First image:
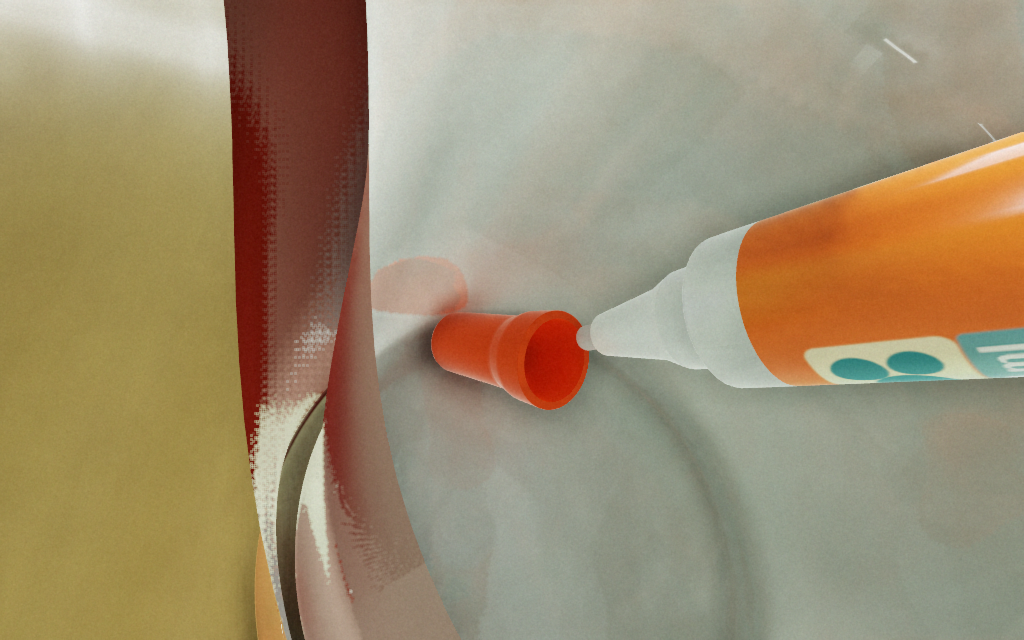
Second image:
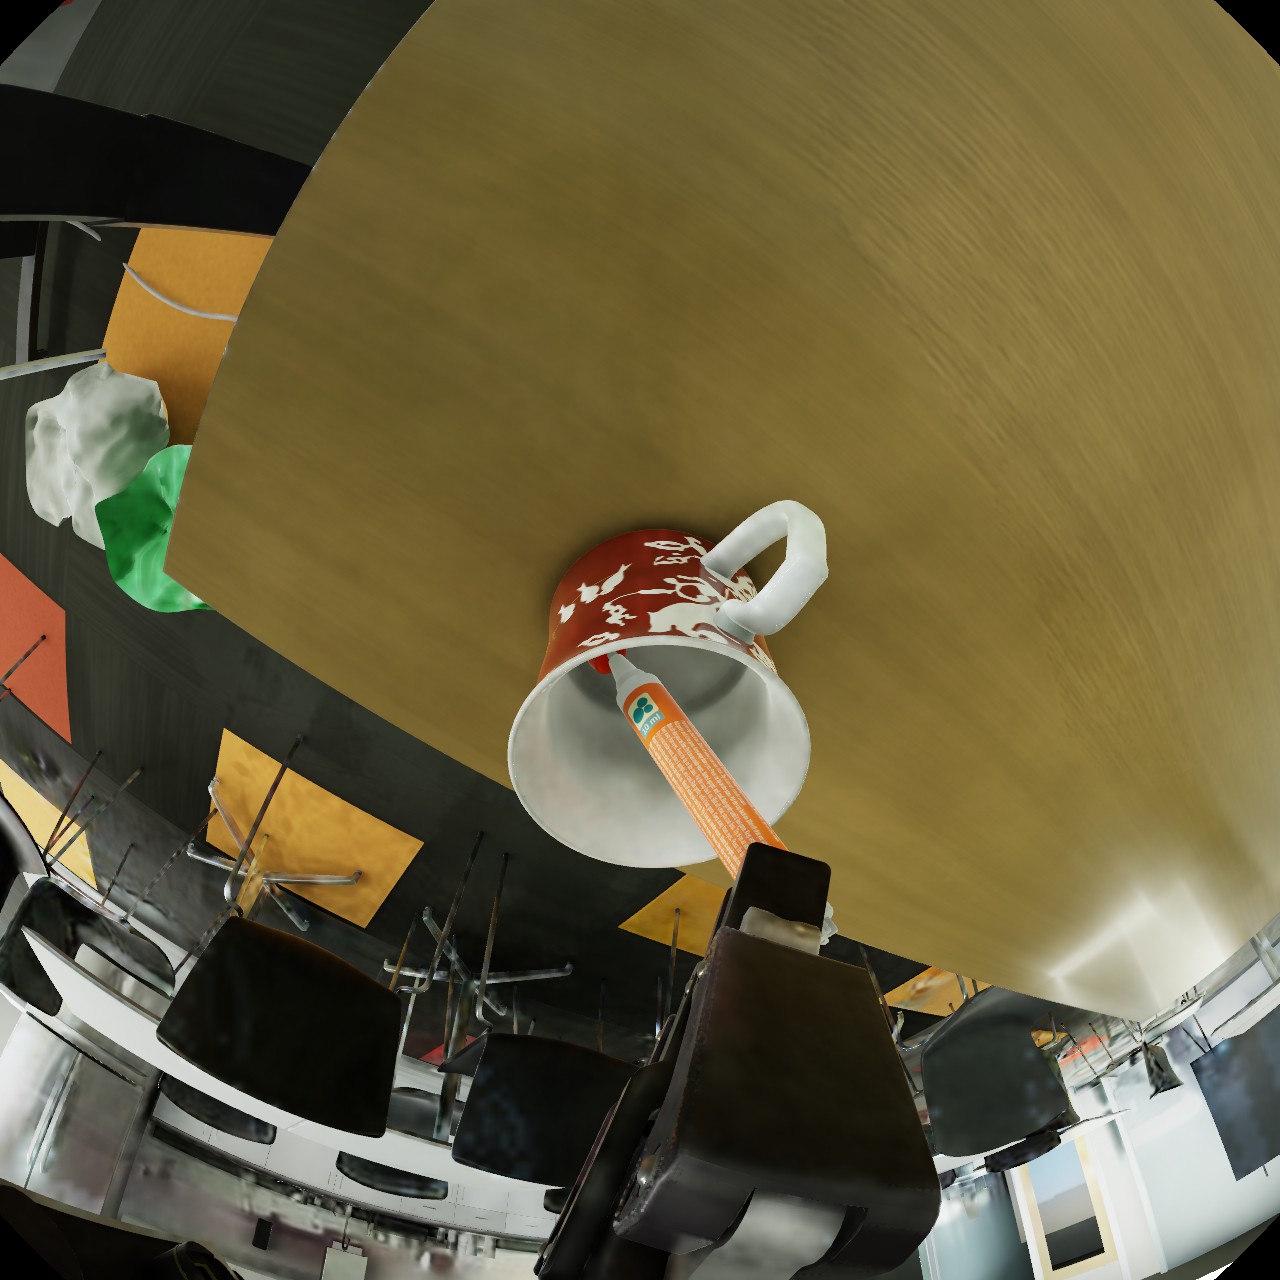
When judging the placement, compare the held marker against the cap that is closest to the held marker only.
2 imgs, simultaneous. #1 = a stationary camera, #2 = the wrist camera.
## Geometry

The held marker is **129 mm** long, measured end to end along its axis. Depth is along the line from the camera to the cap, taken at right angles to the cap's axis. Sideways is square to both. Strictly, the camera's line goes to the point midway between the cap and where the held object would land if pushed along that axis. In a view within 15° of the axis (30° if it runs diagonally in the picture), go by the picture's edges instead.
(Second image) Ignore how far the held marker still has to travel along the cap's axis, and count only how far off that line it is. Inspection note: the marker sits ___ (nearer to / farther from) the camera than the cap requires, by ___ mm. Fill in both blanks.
Nearer to, 4.4 mm
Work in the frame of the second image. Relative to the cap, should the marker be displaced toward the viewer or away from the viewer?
Away from the viewer
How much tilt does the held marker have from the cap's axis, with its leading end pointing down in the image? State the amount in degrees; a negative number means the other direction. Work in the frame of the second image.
-12
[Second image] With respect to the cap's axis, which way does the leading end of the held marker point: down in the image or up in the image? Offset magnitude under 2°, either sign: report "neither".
up
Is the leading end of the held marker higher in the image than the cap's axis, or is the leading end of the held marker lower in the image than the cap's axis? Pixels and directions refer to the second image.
higher
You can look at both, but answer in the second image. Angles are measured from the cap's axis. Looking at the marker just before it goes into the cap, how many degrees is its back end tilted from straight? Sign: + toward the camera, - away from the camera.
+9°
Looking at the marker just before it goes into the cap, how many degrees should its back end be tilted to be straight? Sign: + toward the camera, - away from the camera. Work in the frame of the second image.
-9°
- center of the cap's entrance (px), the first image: [555, 360]
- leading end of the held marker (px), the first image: [582, 338]
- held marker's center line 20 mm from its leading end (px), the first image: [695, 317]
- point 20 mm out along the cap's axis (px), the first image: [673, 383]
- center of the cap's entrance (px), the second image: [610, 657]
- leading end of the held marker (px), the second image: [610, 653]
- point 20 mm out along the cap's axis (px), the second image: [644, 682]
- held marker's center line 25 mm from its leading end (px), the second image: [638, 692]
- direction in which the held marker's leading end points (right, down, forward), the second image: [-0.42, -0.53, 0.74]
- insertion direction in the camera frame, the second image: [-0.63, -0.45, 0.63]
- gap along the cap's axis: 2.6 mm
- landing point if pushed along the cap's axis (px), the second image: [606, 650]
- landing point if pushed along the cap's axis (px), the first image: [570, 337]
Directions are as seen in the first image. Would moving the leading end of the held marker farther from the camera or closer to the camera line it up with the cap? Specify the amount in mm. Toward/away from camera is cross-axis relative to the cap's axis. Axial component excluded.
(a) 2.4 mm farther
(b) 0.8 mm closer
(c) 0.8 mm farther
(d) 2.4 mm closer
d
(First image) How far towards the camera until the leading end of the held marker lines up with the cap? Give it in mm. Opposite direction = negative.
2.4
